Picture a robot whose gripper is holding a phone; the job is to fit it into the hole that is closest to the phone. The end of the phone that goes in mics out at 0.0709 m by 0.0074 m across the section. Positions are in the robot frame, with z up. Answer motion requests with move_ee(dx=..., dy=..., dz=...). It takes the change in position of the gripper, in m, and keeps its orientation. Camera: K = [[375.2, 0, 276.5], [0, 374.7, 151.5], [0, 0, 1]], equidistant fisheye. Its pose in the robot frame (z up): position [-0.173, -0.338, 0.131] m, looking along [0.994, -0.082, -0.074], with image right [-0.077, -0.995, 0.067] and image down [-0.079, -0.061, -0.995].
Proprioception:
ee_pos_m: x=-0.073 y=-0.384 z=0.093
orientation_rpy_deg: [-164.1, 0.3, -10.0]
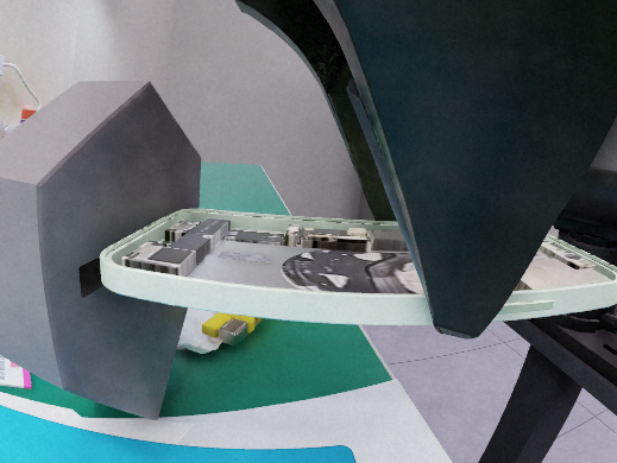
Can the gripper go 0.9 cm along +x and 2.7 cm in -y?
move_ee(dx=0.009, dy=-0.027, dz=0.000)

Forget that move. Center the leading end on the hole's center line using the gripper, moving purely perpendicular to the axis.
move_ee(dx=0.007, dy=-0.002, dz=-0.007)
